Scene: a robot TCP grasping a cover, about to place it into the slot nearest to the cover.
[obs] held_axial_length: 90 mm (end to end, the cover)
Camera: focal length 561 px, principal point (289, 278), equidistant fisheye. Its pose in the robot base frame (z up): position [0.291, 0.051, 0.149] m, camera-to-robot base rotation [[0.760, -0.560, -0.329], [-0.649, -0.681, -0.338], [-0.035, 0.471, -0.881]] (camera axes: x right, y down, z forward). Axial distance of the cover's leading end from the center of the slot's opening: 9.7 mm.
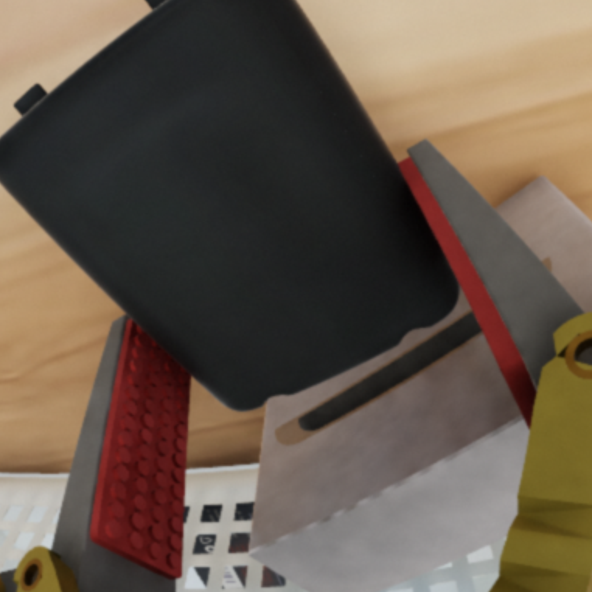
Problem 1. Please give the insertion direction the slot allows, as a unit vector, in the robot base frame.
[0.00, -1.00, 0.00]
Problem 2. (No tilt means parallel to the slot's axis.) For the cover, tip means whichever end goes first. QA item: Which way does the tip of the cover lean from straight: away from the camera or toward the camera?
The tip leans 11° away from the camera.
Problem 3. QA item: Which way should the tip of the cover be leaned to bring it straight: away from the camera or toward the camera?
The tip should be leaned 11° toward the camera.
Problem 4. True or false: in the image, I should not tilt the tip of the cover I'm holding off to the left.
True
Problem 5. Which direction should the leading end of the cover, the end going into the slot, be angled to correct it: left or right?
right
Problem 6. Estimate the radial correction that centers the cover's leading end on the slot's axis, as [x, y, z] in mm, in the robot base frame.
[11.0, 0.0, -0.5]
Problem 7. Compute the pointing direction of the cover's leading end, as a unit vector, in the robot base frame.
[-0.14, -0.98, -0.15]
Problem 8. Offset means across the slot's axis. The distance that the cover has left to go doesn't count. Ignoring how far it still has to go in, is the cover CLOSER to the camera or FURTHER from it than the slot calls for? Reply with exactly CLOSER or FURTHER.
FURTHER
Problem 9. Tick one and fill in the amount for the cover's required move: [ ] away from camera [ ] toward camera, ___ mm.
Toward camera, 3.3 mm
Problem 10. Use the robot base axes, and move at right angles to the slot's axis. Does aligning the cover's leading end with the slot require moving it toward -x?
No
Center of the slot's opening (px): (406, 365)
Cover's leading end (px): (345, 366)
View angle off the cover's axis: 49°
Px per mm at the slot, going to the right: 4.2
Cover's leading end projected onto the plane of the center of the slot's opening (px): (369, 390)
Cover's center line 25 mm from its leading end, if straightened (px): (276, 295)
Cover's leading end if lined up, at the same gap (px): (383, 340)
